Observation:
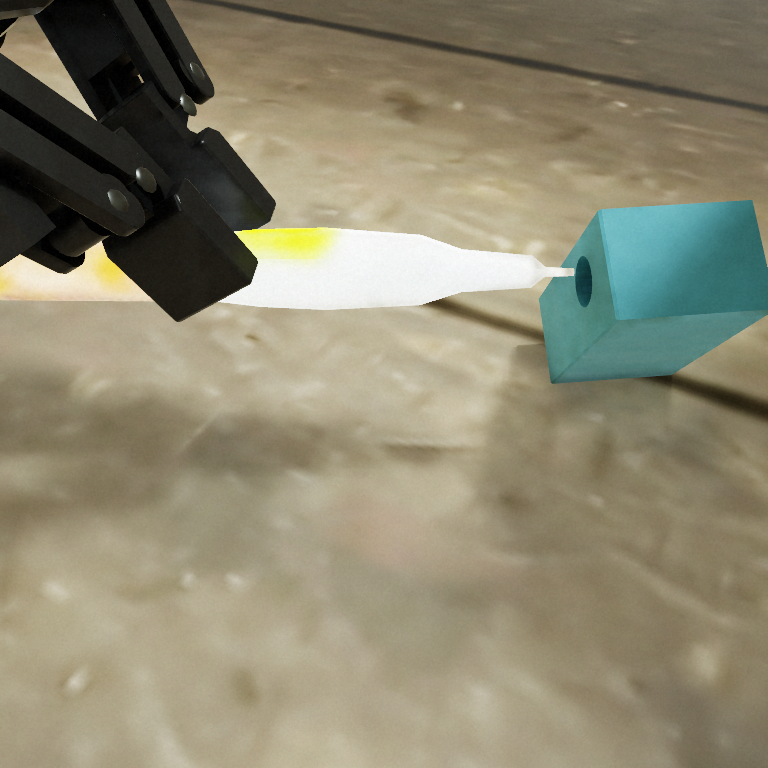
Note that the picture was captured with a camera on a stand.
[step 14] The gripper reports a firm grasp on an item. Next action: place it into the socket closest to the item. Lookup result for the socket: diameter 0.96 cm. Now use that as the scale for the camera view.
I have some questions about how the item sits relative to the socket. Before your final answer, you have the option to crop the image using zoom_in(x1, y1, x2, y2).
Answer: zoom_in(370, 180, 620, 430)
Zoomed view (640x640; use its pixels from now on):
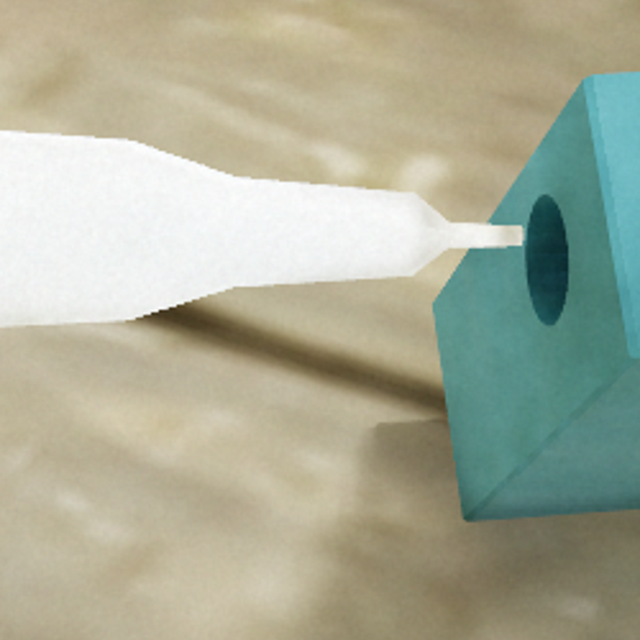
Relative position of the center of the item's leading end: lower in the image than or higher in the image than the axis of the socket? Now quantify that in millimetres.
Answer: Higher, 2 mm
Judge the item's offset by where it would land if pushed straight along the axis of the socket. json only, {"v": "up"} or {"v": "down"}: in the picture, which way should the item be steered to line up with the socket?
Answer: {"v": "down"}
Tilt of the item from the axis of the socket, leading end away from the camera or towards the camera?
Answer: Towards
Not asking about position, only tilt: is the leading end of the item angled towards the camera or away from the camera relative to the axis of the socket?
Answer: Towards
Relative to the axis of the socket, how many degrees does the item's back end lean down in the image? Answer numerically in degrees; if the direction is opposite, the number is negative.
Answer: -4.5
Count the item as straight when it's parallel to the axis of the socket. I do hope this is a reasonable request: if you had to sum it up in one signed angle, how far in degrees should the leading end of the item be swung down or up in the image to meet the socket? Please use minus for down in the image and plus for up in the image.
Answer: +4.5°
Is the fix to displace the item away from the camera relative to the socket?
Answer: Yes
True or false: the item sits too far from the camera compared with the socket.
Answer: False
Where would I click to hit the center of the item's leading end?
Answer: (521, 236)
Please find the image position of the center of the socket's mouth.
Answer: (546, 260)
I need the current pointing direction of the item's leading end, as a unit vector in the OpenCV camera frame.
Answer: [1.00, 0.02, -0.07]
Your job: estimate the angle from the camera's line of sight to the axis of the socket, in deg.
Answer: 71.5 degrees
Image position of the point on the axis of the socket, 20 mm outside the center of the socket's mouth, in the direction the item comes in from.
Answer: (279, 278)
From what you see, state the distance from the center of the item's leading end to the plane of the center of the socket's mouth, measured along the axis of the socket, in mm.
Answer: 2 mm
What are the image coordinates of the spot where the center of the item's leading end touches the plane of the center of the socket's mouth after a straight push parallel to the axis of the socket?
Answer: (551, 234)
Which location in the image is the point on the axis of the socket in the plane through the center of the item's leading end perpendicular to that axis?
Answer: (516, 262)
